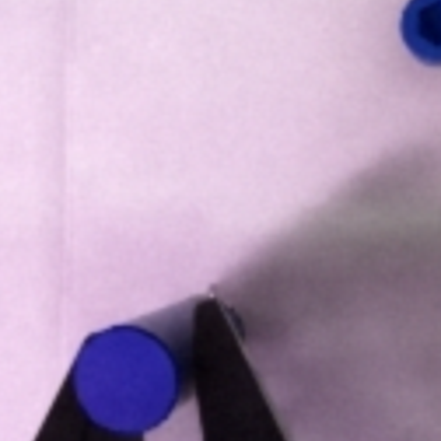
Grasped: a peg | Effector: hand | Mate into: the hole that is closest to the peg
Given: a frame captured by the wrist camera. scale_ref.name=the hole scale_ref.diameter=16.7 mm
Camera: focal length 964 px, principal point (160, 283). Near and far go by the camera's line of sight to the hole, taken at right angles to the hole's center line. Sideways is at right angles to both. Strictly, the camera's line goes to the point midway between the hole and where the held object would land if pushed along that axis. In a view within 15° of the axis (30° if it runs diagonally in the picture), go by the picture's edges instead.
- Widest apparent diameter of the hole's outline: 83 px
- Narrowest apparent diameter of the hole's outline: 79 px
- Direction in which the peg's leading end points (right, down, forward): [0.27, -0.08, 0.96]
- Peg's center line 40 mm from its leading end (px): (143, 370)
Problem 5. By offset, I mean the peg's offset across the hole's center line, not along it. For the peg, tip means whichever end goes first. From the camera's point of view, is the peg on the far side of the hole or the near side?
The near side
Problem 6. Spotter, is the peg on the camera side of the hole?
Yes
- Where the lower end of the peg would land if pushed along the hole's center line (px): (213, 331)
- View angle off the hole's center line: 17°
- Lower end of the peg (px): (202, 337)
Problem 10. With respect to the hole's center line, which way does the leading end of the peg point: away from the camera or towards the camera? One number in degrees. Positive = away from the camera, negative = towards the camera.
2
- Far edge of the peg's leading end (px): (166, 354)
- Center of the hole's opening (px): (203, 336)
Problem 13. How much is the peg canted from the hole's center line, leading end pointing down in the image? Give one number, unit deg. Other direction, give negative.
-1
